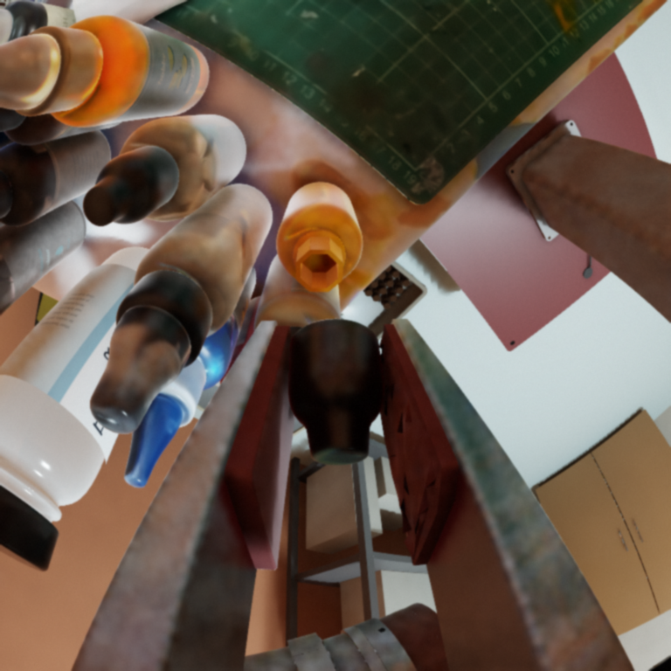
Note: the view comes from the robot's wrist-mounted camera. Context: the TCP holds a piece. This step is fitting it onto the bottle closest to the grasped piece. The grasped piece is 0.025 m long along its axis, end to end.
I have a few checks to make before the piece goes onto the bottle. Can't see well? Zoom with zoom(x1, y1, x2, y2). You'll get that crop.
zoom(150, 210, 450, 510)
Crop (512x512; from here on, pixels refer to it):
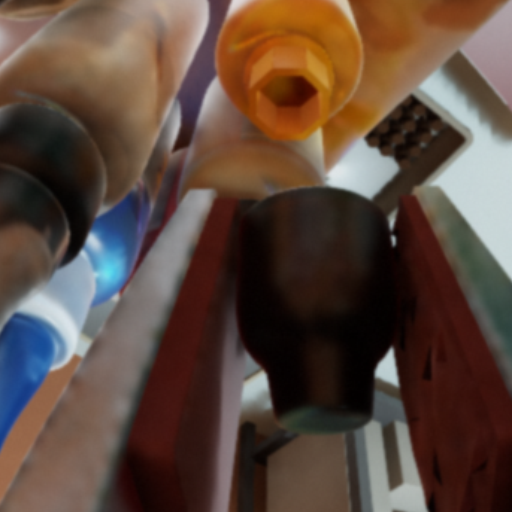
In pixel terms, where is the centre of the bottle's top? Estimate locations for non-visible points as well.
[288, 105]
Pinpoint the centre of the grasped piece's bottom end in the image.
[314, 234]
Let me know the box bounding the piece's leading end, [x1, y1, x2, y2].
[238, 183, 390, 274]
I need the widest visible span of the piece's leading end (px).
152 px
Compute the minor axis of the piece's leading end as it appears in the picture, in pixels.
91 px
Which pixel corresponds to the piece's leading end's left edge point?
[237, 235]
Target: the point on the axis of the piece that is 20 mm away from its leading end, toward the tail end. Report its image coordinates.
[319, 382]
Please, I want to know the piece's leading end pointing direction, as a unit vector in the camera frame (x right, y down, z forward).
[-0.03, -0.79, 0.62]
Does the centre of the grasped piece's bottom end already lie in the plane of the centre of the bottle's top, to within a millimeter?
no
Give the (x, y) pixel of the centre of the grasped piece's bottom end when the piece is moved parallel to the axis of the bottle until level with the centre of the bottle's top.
[307, 112]
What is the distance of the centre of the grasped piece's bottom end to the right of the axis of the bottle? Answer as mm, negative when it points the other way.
3.2
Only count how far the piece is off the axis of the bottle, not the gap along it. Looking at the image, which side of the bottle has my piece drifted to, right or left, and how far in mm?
Right, 3.2 mm
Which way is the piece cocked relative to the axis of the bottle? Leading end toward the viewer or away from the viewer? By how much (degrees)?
toward, 15°
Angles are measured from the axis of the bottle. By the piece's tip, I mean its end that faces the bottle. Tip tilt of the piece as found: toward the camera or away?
As found, the tip is tilted 15° toward the camera.
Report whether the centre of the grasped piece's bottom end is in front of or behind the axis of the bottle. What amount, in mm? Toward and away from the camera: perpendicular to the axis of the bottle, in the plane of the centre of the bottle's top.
behind, 1.4 mm
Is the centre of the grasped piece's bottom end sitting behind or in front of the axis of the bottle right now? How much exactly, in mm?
behind, 1.4 mm
